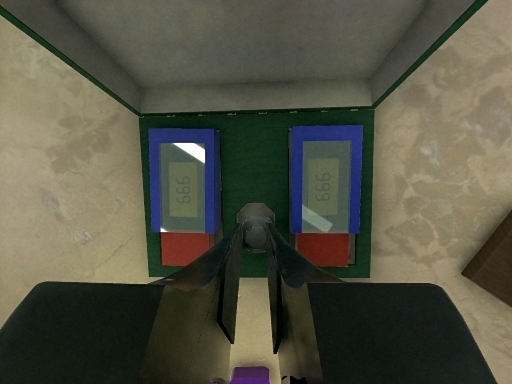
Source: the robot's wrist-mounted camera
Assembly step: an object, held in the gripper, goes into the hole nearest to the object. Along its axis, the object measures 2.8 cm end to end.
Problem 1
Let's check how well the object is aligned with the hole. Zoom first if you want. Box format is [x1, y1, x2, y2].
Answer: [200, 170, 310, 280]
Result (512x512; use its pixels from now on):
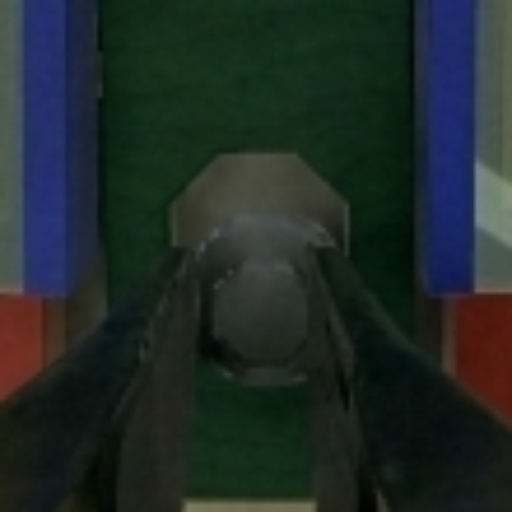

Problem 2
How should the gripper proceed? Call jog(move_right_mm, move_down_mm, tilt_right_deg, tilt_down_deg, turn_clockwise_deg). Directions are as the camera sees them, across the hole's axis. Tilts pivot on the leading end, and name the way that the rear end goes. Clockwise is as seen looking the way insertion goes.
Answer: jog(-2.0, -7.1, -1, 9, 0)

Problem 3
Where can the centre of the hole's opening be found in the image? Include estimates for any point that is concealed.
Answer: (258, 242)

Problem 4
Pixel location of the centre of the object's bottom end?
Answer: (269, 290)

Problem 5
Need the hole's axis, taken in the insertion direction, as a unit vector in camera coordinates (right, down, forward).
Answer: [0.05, -0.09, 1.00]

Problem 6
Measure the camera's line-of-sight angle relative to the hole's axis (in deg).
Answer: 13

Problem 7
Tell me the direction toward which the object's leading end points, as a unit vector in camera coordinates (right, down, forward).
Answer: [0.03, 0.07, 1.00]

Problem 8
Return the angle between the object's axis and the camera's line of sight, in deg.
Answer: 7

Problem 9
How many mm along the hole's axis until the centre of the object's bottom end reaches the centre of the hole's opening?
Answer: Can't tell exactly from nearly end-on: roughly 0 to 11 mm. A look from the side would settle it.

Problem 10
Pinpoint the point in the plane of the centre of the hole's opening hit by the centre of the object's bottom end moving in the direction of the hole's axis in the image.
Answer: (270, 285)

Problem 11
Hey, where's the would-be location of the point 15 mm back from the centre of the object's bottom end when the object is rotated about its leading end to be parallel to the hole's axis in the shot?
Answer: (265, 317)

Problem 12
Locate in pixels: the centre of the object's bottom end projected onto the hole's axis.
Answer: (257, 246)
